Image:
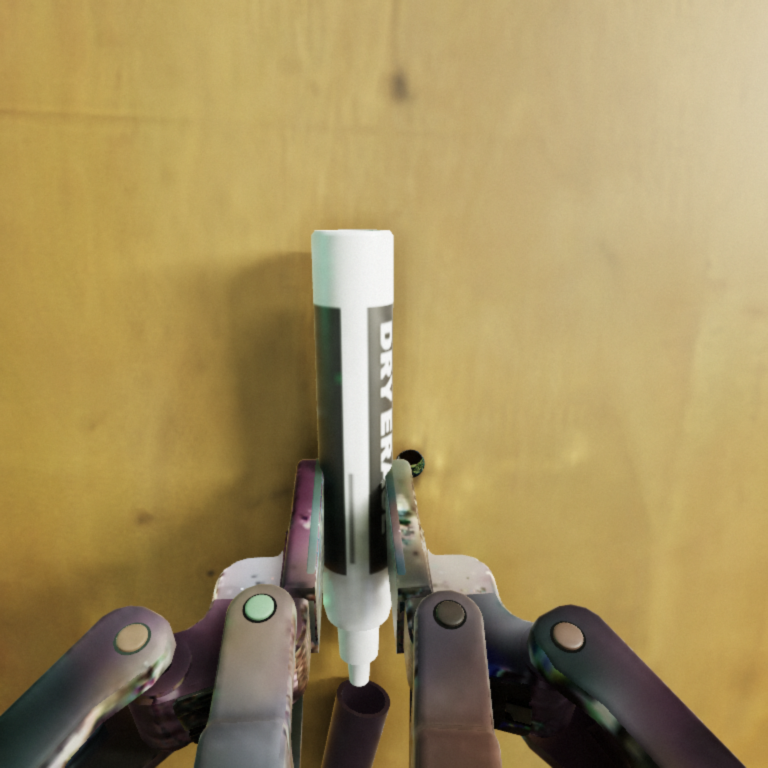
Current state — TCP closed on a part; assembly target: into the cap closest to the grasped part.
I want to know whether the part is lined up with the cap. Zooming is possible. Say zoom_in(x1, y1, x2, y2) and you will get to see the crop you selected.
zoom_in(250, 598, 420, 768)
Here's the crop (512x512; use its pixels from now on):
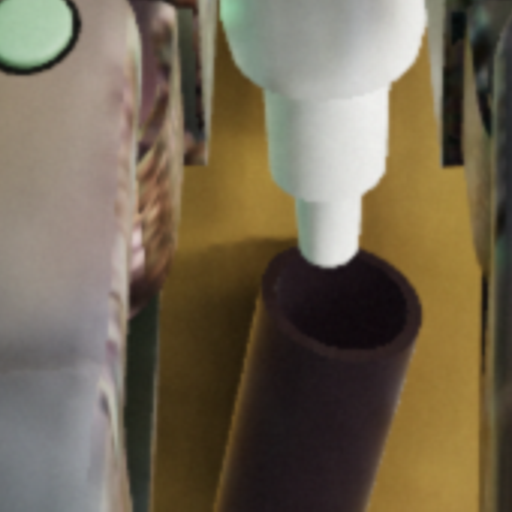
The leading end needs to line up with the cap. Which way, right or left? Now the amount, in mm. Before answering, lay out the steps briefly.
Leading end at (328, 244), cap at (341, 299)
Gap along the axis ≈ 5.8 mm
Pushed straight in, it lands at (314, 303)
Its miss has a component of 25.8 px left
Scale that way ≈ 11.61 px/mm
Offset = 25.8 / 11.61 = 2.2 mm
Answer: right, 2.2 mm
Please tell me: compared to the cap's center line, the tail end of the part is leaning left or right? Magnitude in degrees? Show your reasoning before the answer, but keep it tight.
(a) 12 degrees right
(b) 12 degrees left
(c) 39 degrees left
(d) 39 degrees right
Leading end at (328, 244)
20 mm back along its center line: (325, 42)
If it were straight, that would be at (380, 37)
The difference has a component of 51.1 px left
At about 12.06 px/mm, that's 51.1 / 12.06 = 4.2 mm
Its tail end leans asin(4.2 / 20) = 12° that way, so its leading end points right
Answer: b
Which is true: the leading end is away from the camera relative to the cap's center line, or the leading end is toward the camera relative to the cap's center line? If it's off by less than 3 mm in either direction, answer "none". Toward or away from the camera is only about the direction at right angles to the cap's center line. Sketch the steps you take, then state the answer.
Leading end at (328, 244), cap at (341, 299)
Gap along the axis ≈ 5.8 mm
Pushed straight in, it lands at (314, 303)
Its miss has a component of 11.6 px toward the camera
Scale that way ≈ 7.95 px/mm
Offset = 11.6 / 7.95 = 1.5 mm
Answer: none
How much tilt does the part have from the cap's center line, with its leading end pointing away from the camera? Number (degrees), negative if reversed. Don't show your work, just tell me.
6
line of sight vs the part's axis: 49 degrees
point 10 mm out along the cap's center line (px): (367, 199)
